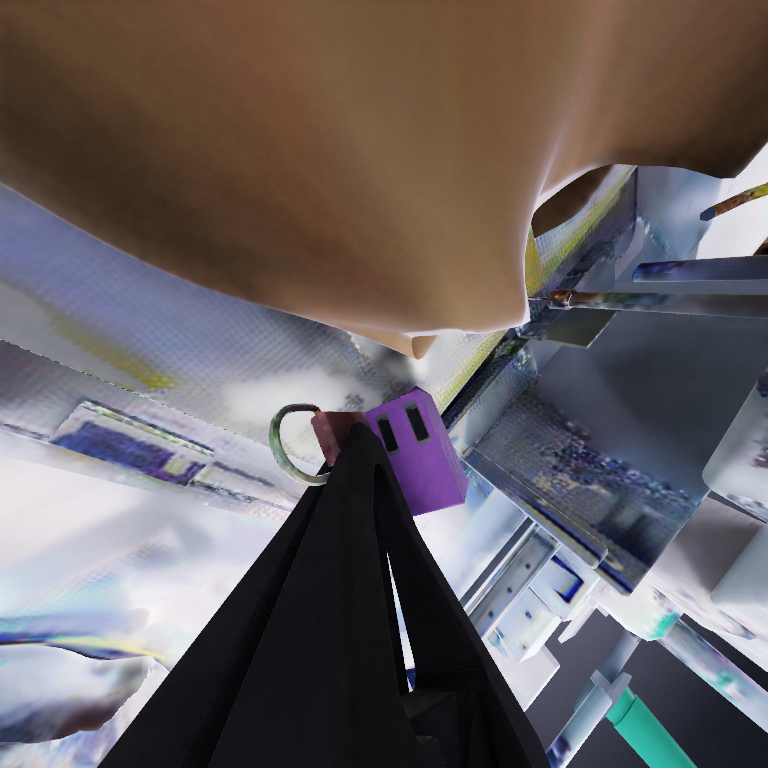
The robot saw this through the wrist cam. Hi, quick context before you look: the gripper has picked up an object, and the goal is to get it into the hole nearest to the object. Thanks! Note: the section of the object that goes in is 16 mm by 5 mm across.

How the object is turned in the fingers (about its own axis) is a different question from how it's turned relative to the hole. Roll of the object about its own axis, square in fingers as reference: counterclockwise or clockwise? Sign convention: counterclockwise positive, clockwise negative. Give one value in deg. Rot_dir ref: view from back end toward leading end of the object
+7
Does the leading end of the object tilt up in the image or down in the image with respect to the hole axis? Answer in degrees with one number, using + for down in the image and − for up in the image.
-1
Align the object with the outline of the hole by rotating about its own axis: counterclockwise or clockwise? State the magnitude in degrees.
Clockwise, 7 degrees
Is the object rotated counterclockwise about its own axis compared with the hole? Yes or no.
Yes
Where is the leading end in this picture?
[367, 430]
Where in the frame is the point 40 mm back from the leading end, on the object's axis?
[294, 444]
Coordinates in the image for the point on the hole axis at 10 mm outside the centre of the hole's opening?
[379, 435]
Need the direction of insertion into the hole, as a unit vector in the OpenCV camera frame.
[0.39, 0.13, 0.91]
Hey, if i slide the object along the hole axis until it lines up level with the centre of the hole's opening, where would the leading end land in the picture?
[387, 427]
